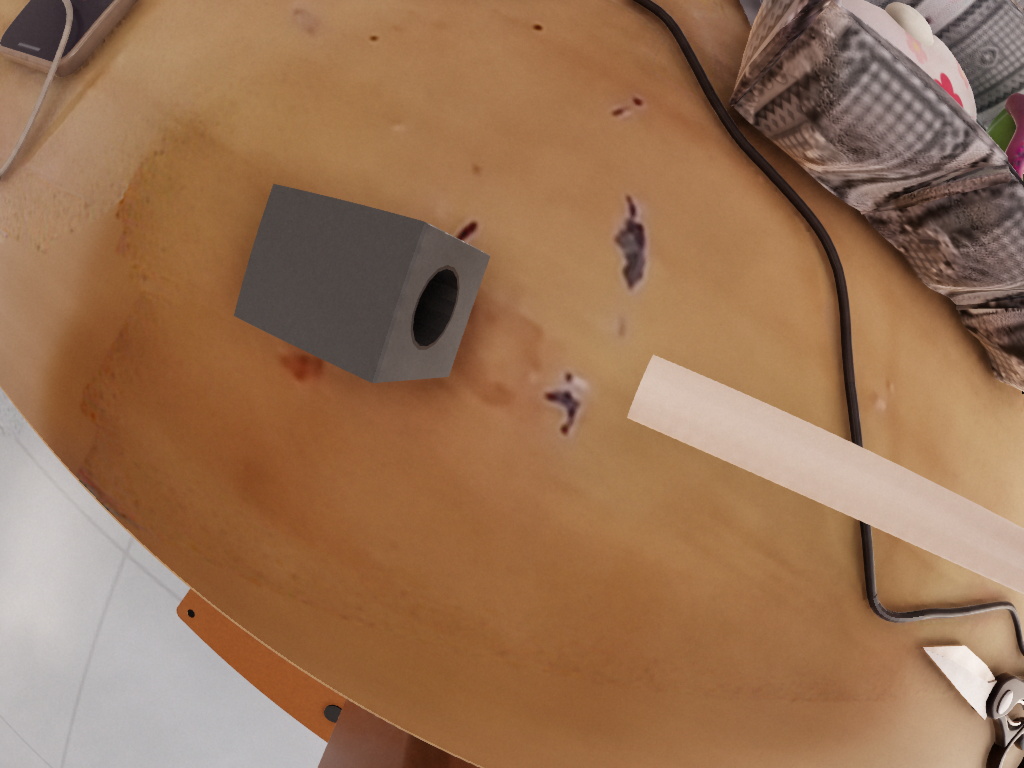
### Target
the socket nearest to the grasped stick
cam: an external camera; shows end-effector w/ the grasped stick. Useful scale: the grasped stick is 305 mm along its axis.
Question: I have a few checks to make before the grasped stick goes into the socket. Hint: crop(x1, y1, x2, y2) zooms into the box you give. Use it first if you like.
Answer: crop(300, 0, 870, 570)
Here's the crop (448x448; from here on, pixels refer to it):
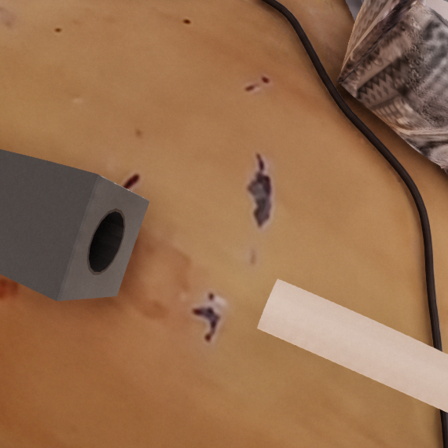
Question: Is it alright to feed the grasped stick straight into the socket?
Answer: Yes. It's lined up and straight, so slide it straight in.
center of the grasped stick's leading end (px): [267, 303]
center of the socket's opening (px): [107, 242]
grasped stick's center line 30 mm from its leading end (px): [401, 357]
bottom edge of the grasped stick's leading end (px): [257, 328]
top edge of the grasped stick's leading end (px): [276, 277]
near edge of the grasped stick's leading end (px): [265, 302]
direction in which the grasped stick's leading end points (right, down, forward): [-0.89, -0.36, 0.28]
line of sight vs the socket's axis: 63°
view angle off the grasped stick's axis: 87°
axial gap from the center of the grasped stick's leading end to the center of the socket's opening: 37 mm
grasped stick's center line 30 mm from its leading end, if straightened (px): [400, 358]
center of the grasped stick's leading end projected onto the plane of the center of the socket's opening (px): [107, 242]
